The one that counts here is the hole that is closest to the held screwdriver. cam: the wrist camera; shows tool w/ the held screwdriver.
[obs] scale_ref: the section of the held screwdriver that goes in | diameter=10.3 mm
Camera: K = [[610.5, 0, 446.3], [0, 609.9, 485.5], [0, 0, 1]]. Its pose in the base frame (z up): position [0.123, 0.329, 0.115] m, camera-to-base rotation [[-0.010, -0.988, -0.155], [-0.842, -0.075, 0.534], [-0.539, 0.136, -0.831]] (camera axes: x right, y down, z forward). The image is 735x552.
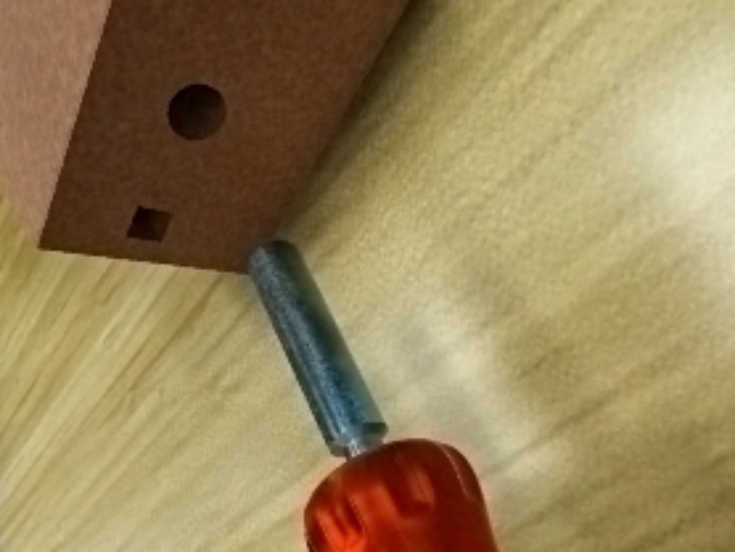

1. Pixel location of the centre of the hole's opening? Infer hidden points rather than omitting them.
(197, 113)
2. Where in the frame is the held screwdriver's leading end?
(274, 260)
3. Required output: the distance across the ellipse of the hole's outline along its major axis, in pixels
60 px
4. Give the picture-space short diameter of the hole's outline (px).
55 px
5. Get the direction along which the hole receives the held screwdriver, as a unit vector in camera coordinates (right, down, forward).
[-0.53, -0.82, 0.21]
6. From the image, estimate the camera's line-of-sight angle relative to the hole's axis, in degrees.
41 degrees
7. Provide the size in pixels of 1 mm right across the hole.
5.2
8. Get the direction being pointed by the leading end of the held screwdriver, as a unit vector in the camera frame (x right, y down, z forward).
[-0.43, -0.85, 0.30]
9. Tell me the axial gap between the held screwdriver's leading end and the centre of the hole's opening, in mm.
34 mm
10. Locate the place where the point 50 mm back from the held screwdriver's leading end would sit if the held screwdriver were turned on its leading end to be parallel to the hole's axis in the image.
(416, 482)
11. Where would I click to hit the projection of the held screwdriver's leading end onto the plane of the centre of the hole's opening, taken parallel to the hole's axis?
(191, 132)
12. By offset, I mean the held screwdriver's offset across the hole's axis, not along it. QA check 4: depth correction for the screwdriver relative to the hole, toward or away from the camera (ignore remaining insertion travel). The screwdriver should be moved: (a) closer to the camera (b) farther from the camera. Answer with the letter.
a
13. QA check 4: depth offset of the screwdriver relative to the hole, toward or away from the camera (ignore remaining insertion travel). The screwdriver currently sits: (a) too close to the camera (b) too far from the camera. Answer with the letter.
b
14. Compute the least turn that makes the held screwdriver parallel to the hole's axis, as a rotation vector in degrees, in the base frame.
[5, -6, 2]
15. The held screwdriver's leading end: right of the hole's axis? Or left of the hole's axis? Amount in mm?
left, 3 mm
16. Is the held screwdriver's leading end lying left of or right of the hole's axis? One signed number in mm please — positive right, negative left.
-3
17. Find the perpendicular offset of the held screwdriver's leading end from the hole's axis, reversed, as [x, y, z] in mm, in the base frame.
[2.5, -3.1, 0.7]
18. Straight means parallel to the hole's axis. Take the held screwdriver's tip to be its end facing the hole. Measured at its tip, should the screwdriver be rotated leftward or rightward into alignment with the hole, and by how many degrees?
Leftward, 6°
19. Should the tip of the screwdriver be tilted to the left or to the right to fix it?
The tip should be tilted to the left.
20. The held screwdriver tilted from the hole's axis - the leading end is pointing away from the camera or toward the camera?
away
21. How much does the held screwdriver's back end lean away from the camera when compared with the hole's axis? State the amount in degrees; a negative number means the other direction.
-5
